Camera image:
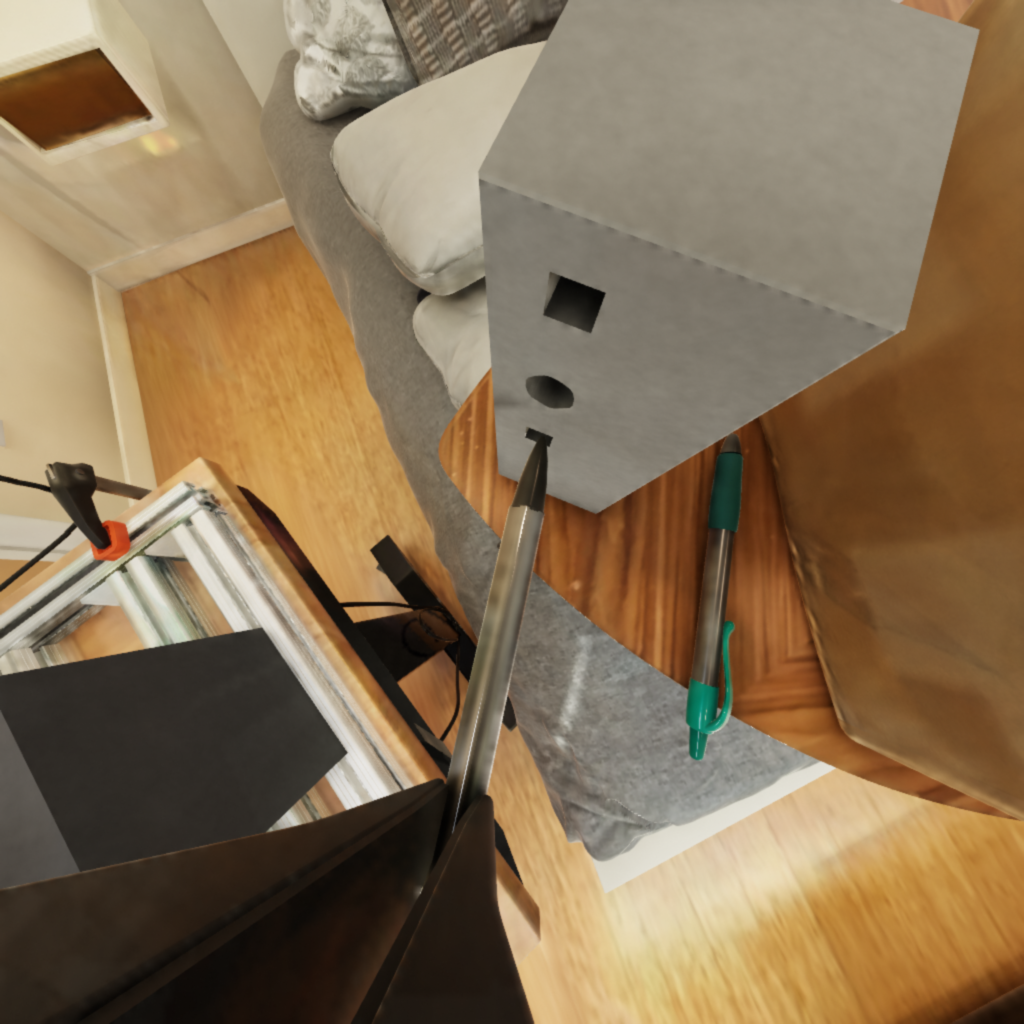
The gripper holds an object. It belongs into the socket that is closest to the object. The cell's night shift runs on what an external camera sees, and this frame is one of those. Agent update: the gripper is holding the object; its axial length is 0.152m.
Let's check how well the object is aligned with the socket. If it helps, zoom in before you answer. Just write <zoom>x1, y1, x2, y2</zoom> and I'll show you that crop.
<zoom>370, 370, 650, 650</zoom>
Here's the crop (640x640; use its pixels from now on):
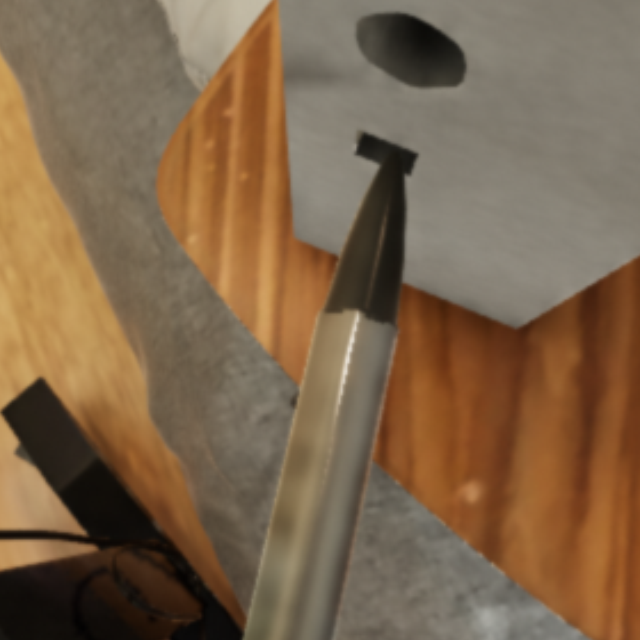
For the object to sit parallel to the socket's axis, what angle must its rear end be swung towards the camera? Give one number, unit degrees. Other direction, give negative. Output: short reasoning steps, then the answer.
If it were straight, the object would be seen about 68° from end-on
It's seen about 65° from end-on
Its rear end leans 68 - 65 = 3° nearer to the camera, so its leading end points further from the camera
Final answer: -3
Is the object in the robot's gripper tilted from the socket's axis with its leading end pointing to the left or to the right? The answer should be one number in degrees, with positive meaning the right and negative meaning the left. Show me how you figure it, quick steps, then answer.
Leading end at [395, 154]
30 mm back along its center line: [333, 433]
If it were straight, that would be at [283, 418]
The difference has a component of 51.4 px to the right
At about 10.14 px/mm, that's 51.4 / 10.14 = 5.1 mm
Its rear end leans asin(5.1 / 30) = 10° that way, so its leading end points to the left
Final answer: -10
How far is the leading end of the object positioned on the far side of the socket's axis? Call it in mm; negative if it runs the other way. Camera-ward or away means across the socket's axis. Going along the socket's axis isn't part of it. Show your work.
Leading end at [395, 154], socket at [410, 53]
Gap along the axis ≈ 6.7 mm
Pushed straight in, it lands at [418, 99]
Its miss has a component of 38.9 px further from the camera
Scale that way ≈ 4.77 px/mm
Offset = 38.9 / 4.77 = 8.2 mm
Final answer: 8.2
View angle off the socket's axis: 61°
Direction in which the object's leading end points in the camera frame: [0.22, -0.95, 0.21]
